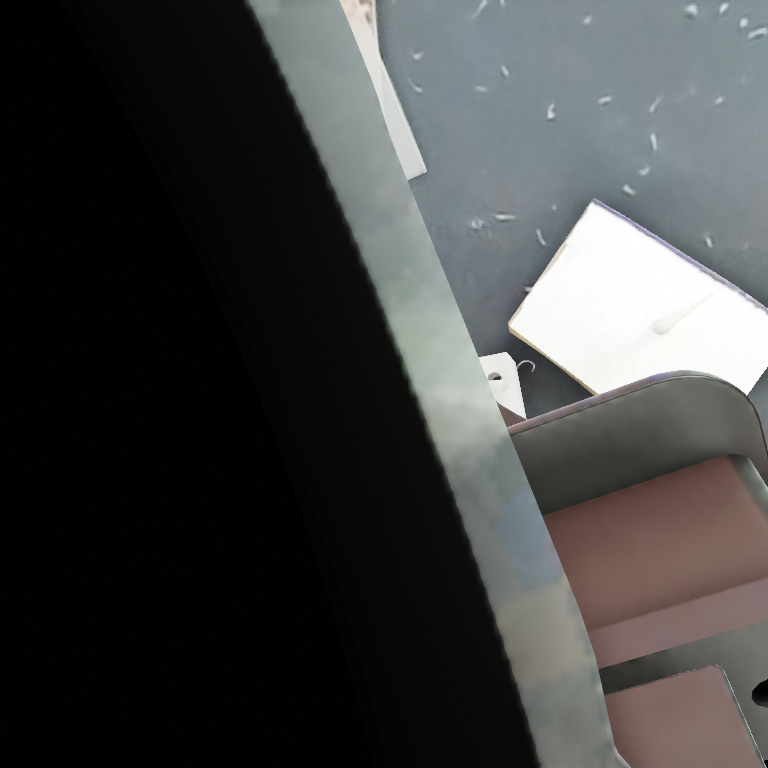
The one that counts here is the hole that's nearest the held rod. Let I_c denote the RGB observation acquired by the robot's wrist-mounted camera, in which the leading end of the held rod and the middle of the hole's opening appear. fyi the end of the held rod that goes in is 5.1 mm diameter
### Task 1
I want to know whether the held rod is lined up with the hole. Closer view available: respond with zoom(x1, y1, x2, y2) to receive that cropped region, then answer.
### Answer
zoom(450, 350, 550, 450)
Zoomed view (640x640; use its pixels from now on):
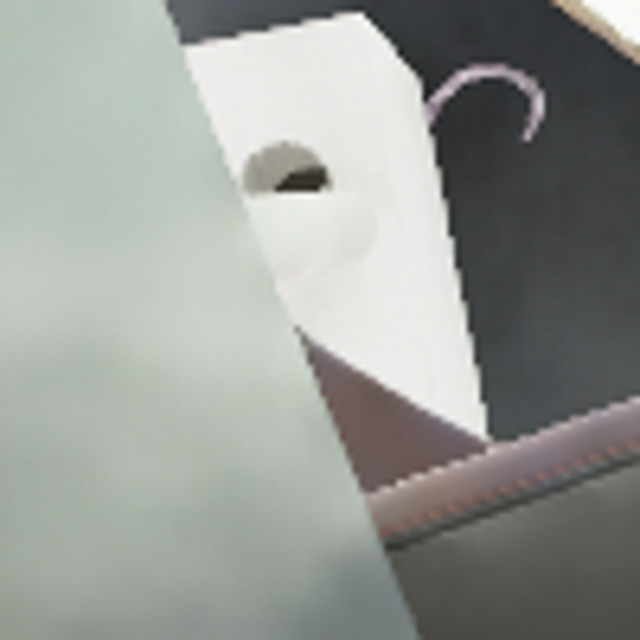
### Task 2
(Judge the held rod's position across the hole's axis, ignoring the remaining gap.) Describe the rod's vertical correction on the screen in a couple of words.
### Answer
Move it up
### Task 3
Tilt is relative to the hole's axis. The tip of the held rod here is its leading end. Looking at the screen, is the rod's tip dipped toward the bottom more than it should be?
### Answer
No
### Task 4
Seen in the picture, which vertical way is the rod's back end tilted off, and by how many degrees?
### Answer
Down, 6°
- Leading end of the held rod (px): [338, 228]
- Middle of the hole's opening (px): [283, 190]
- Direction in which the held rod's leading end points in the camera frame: [0.21, -0.02, 0.98]
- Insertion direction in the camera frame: [0.24, 0.09, 0.97]
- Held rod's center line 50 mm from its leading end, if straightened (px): [244, 153]
